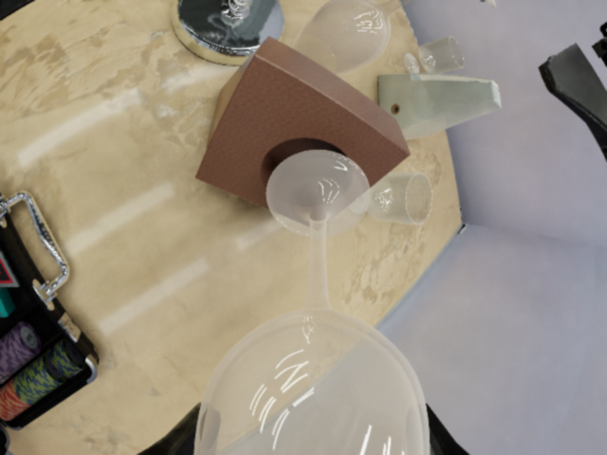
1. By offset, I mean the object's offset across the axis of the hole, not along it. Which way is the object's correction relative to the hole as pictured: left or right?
Left

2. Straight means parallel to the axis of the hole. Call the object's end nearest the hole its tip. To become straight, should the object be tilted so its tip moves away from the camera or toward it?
It should be tilted so its tip moves toward the camera.

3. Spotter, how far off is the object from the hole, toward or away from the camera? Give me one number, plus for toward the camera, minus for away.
+10.9 mm
